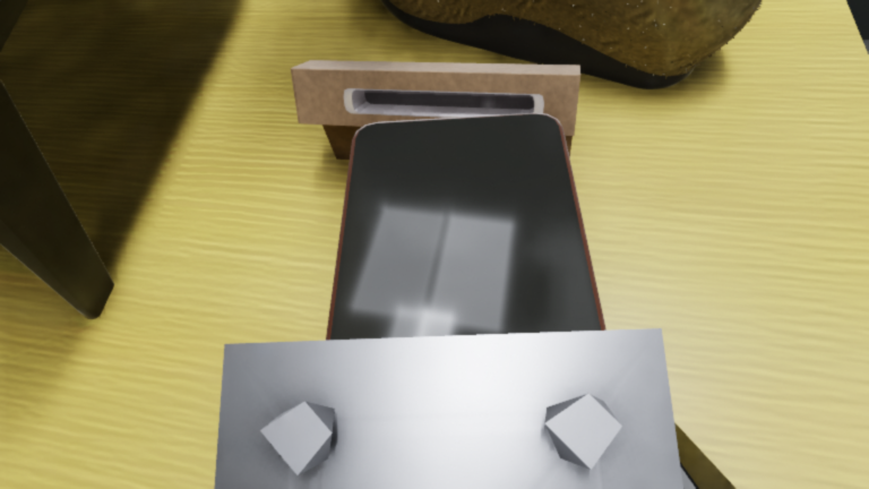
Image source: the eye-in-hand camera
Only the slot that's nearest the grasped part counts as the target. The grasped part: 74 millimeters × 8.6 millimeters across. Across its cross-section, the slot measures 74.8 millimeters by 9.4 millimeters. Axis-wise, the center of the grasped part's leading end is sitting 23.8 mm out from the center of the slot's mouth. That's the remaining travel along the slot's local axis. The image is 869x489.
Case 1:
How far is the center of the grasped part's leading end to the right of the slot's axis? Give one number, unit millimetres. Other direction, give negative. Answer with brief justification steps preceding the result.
Leading end at (456, 124), slot at (439, 104)
Gap along the axis ≈ 23.8 mm
Pushed straight in, it lands at (467, 107)
Its miss has a component of 27.5 px to the right
Scale that way ≈ 2.46 px/mm
Offset = 27.5 / 2.46 = 11.2 mm
Final answer: 11.2

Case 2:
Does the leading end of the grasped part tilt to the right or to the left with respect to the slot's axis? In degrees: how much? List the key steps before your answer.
Leading end at (456, 124)
50 mm back along its center line: (460, 233)
If it were straight, that would be at (422, 172)
The difference has a component of 34.0 px to the right
At about 3.35 px/mm, that's 34.0 / 3.35 = 10.1 mm
Its rear end leans asin(10.1 / 50) = 12° that way, so its leading end points to the left
Final answer: Left, 12 degrees

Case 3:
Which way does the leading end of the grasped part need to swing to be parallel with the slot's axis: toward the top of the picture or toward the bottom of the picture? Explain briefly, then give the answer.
Leading end at (456, 124)
50 mm back along its center line: (460, 233)
If it were straight, that would be at (422, 172)
The difference has a component of 65.7 px toward the bottom of the picture
At about 3.12 px/mm, that's 65.7 / 3.12 = 21.1 mm
Its rear end leans asin(21.1 / 50) = 25° that way, so its leading end points toward the top of the picture
Final answer: Down

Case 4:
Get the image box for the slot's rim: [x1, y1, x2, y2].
[351, 89, 534, 119]

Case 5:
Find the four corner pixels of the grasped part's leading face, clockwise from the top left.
(364, 120), (548, 109), (546, 127), (367, 137)

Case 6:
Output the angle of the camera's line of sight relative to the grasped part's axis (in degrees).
41 degrees

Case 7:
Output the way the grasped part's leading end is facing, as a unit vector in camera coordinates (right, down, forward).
[0.00, -0.80, 0.59]

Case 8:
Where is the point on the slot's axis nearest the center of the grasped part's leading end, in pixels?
(425, 120)

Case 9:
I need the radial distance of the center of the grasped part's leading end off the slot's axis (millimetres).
11.2 mm
